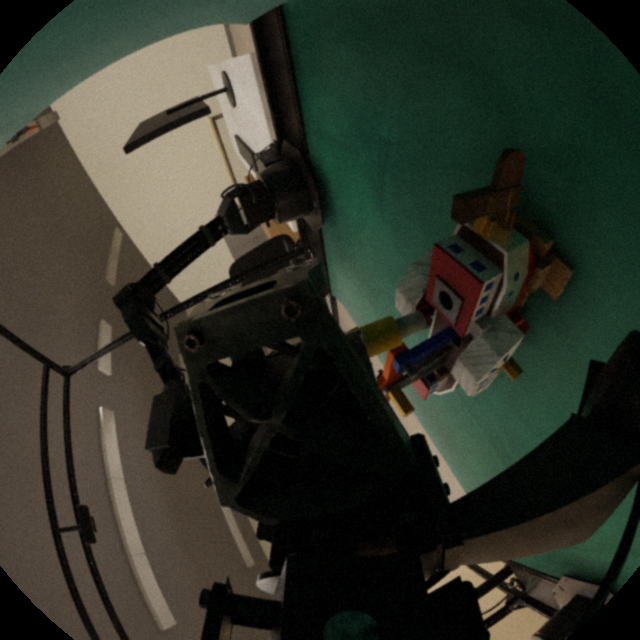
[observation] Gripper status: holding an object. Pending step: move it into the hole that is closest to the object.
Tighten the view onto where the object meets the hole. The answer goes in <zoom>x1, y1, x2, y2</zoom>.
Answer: <zoom>340, 260, 480, 400</zoom>
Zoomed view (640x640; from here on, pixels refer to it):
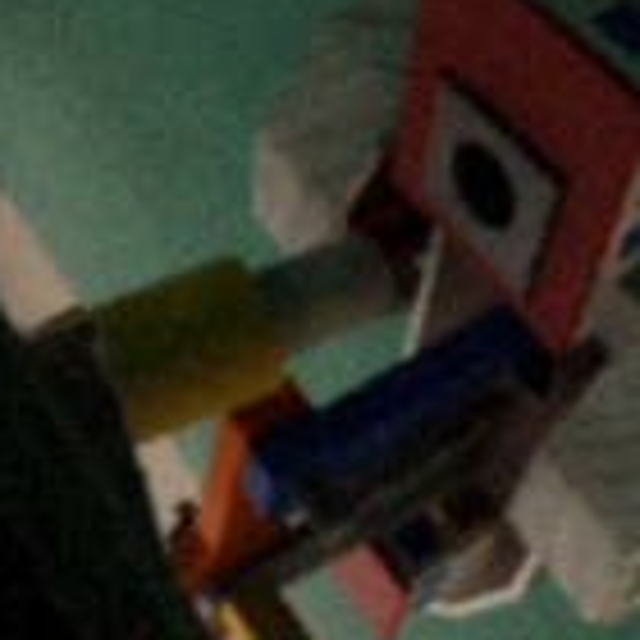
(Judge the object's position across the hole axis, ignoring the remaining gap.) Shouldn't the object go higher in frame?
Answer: Yes
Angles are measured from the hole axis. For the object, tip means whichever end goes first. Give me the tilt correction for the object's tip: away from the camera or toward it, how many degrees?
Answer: Away from the camera, 8°
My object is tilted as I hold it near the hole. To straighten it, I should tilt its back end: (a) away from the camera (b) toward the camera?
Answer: b
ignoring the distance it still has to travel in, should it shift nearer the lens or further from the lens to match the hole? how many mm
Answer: nearer the lens, 12.2 mm
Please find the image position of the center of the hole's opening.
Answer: (483, 185)
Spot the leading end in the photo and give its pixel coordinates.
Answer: (376, 270)
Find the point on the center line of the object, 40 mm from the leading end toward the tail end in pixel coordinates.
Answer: (140, 367)
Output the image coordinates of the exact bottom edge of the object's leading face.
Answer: (392, 308)
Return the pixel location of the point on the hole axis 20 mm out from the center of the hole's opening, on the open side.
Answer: (382, 241)
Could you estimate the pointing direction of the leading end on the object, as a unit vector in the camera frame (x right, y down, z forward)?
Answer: [0.93, -0.36, -0.02]
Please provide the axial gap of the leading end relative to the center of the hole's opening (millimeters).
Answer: 17.0 mm
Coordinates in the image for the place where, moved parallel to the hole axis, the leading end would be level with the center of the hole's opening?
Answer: (457, 224)
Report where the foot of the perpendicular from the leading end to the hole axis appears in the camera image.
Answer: (398, 232)
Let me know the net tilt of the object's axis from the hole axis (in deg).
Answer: 10°
